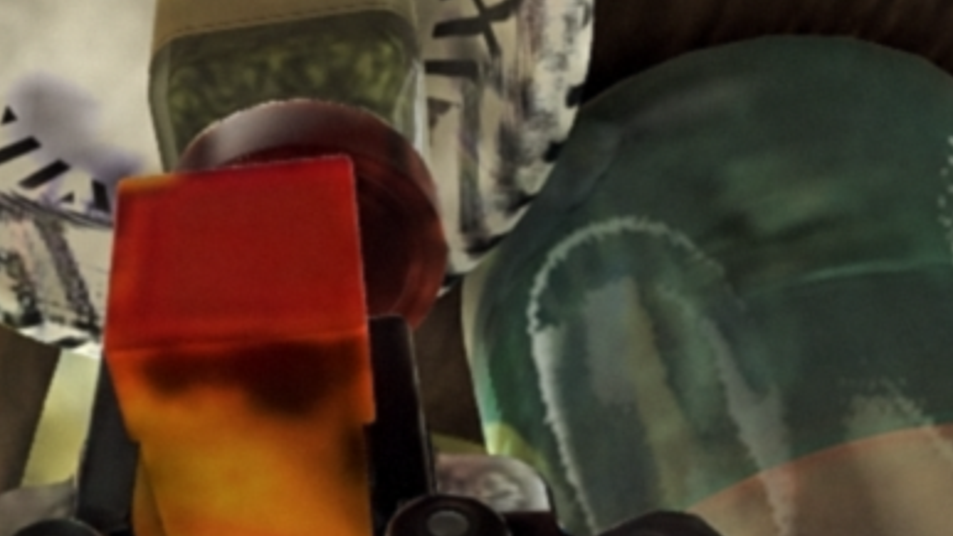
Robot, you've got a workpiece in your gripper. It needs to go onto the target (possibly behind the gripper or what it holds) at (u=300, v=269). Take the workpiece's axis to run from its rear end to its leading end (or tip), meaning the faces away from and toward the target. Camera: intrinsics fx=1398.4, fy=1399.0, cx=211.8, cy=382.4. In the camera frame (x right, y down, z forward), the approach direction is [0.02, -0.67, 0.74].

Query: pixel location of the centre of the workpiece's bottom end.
[261, 335]

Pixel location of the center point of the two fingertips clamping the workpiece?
[261, 377]

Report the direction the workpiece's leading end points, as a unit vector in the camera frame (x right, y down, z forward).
[0.01, -0.73, 0.68]

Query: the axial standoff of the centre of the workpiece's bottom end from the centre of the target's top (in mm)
23.4 mm

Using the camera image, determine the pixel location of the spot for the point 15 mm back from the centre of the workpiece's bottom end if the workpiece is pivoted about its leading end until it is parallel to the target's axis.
[261, 411]

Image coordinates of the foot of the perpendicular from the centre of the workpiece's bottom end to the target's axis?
[304, 372]

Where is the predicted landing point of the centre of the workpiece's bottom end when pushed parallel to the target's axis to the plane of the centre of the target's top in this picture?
[260, 233]

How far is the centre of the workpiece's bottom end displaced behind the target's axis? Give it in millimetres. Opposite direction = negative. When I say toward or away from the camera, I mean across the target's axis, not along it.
-6.8

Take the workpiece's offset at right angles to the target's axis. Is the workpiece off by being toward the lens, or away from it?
Toward the lens, 6.8 mm.

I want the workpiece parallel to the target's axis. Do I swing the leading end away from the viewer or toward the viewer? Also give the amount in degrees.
away, 5°

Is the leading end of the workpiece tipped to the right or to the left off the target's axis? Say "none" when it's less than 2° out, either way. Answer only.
none

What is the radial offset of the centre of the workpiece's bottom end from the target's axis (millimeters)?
8.9 mm
